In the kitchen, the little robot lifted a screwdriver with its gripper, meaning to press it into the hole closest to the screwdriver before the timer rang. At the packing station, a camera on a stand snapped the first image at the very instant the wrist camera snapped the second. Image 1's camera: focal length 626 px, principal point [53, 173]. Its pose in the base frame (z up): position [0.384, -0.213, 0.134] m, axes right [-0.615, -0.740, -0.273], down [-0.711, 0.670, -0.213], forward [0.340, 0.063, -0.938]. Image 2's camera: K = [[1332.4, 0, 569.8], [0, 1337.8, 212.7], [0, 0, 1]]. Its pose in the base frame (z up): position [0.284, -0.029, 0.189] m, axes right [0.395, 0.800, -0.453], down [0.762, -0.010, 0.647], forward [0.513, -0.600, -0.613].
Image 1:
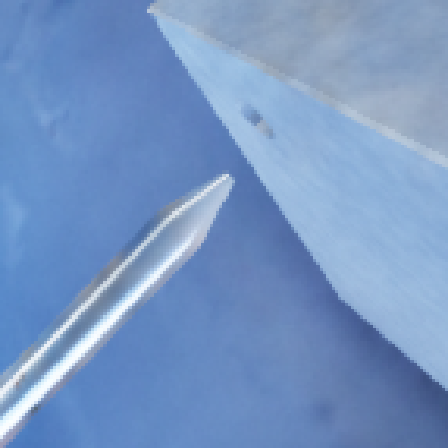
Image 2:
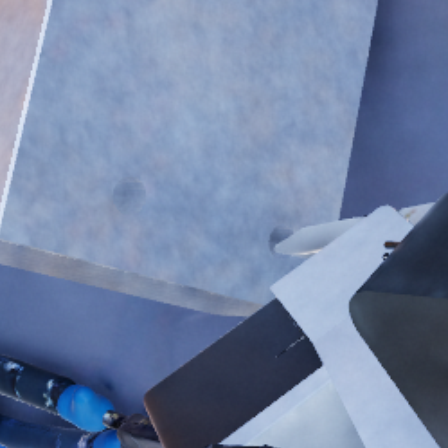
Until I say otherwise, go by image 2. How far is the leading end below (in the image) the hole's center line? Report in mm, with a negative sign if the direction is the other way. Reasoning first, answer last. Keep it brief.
Leading end at [277, 248], hole at [282, 242]
Gap along the axis ≈ 7.7 mm
Pushed straight in, it lands at [249, 248]
Its miss has a component of 6.5 px down in the image
Scale that way ≈ 5.22 px/mm
Offset = 6.5 / 5.22 = 1.2 mm
Answer: +1.2

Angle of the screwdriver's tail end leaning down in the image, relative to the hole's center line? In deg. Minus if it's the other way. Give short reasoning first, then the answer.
Leading end at [277, 248]
10 mm back along its center line: [315, 242]
If it were straight, that would be at [313, 249]
The difference has a component of 6.3 px up in the image
At about 5.51 px/mm, that's 6.3 / 5.51 = 1.1 mm
Its tail end leans asin(1.1 / 10) = 6° that way, so its leading end points down in the image
Answer: -6

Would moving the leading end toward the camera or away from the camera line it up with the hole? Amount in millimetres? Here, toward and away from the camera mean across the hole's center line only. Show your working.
Image 2: leading end at [277, 248], hole at [282, 242]
Image 1: leading end at [230, 175], hole at [253, 117]
Let g be the gap along the axis, d the offset away from image 2's camera, and s the offset downward in image 2
s ≈ 1.2 mm
In image 2 it looks -0.9 mm out along the axis: 0.65 g + 0.76 d = -0.9
In image 1 it looks 5.9 mm out along the axis: 0.98 g + 0.19 d - 0.11 s = 5.9
Solving: g = 7.7 mm, d = -7.7 mm
Answer: 7.7 mm away
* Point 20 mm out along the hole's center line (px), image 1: [128, 230]
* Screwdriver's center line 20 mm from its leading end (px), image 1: [102, 305]
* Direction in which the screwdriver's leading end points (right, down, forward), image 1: [0.67, -0.72, -0.16]
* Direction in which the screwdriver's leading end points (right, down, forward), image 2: [-0.83, 0.12, 0.55]
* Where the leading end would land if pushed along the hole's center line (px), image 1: [285, 126]

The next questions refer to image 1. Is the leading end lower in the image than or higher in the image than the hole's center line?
Lower
